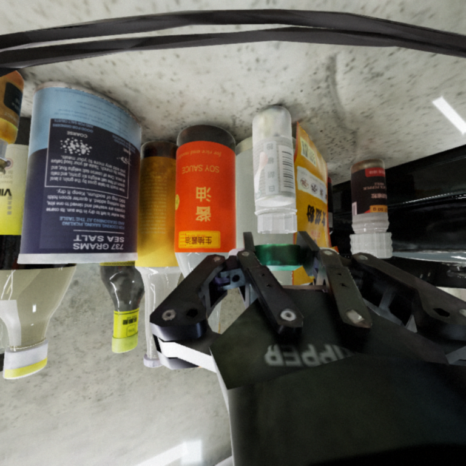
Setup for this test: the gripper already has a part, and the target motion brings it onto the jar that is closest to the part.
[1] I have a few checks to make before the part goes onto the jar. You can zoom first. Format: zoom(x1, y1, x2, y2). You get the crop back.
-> zoom(220, 200, 320, 300)
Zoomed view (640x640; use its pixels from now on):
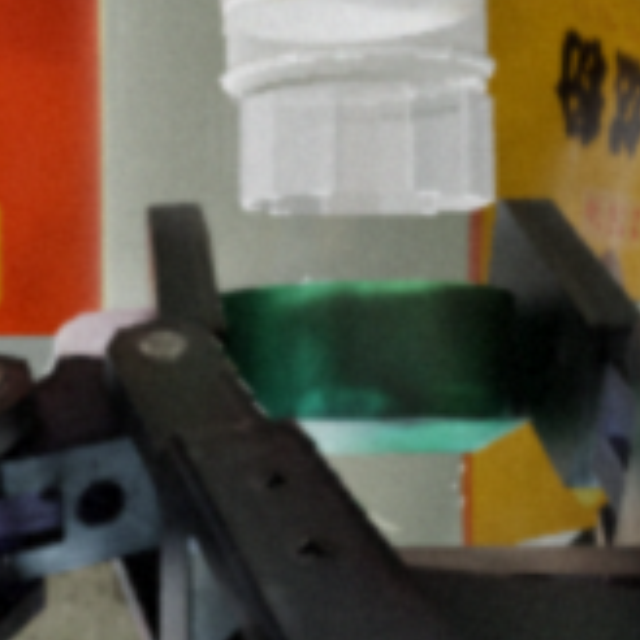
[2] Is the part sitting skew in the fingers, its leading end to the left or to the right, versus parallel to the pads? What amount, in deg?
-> 0 degrees
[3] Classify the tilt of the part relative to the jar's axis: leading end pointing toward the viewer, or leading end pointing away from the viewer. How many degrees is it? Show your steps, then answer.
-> If it were straight, the part would be seen about 89° from end-on
It's seen about 84° from end-on
Its rear end leans 89 - 84 = 5° toward the viewer, so its leading end points away from the viewer
=> 5 degrees away
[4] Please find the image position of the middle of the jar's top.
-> [361, 205]
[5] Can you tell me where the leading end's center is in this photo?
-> [350, 297]
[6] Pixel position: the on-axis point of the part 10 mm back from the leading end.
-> [354, 375]
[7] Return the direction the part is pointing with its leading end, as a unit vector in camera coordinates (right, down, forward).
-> [0.00, -0.98, 0.17]
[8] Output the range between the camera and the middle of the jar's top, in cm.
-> 18.4 cm
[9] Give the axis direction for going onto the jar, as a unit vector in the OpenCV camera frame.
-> [0.00, -1.00, 0.09]
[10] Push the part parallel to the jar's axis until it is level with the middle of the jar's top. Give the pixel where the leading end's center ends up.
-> [348, 193]
